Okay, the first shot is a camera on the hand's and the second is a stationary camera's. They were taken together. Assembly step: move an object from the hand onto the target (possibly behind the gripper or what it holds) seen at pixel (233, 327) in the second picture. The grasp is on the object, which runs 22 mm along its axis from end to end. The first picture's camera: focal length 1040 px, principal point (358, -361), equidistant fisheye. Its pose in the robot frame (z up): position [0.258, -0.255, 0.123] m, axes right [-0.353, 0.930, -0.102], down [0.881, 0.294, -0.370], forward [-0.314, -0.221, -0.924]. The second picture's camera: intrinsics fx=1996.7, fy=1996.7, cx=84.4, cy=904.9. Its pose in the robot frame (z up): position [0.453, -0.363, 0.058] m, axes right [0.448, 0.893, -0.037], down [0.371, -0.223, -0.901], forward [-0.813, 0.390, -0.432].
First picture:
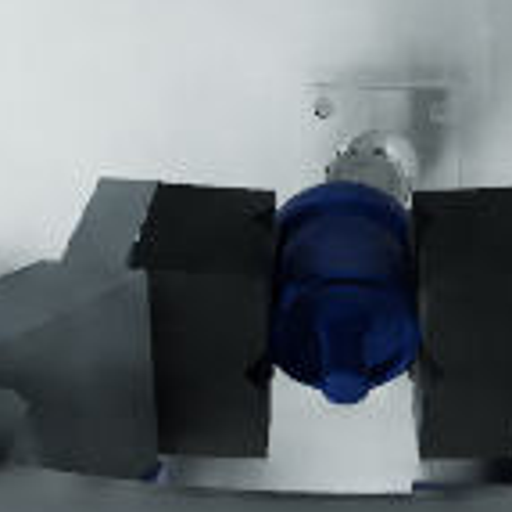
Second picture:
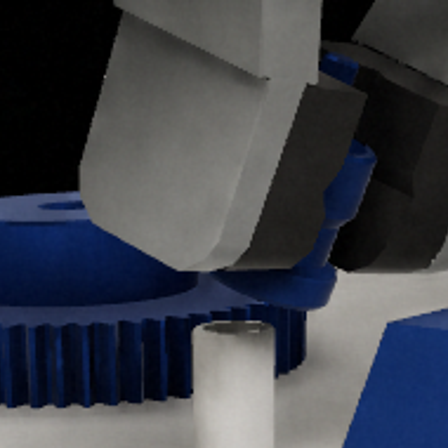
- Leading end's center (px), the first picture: (342, 243)
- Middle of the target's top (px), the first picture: (366, 184)
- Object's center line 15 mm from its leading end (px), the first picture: (344, 339)
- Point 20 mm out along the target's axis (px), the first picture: (341, 220)
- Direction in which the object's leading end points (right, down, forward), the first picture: [-0.02, 0.03, 1.00]
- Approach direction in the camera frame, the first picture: [0.10, 0.37, 0.92]
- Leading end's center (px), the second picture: (261, 282)
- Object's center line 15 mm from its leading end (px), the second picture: (316, 129)
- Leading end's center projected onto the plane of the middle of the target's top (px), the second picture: (261, 333)
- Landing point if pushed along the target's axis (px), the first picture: (348, 233)

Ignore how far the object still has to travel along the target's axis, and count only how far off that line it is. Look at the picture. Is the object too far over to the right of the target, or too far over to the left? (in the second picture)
right

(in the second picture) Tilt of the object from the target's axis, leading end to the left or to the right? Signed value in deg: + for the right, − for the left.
-20

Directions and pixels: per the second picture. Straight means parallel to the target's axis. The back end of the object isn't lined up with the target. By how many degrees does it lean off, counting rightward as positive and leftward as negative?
+20°

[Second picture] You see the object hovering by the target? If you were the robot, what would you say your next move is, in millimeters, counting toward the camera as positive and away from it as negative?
-4.4 mm

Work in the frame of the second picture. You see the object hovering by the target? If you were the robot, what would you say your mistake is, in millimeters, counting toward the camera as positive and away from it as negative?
+4.4 mm

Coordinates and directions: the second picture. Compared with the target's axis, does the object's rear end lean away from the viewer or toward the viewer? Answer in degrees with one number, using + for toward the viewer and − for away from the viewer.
7

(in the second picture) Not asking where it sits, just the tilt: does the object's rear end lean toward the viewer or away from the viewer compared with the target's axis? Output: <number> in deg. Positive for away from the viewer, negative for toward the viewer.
-7

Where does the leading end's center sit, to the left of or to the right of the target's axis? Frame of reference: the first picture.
Left

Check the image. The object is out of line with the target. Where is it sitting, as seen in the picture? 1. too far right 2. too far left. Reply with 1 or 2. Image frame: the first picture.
2
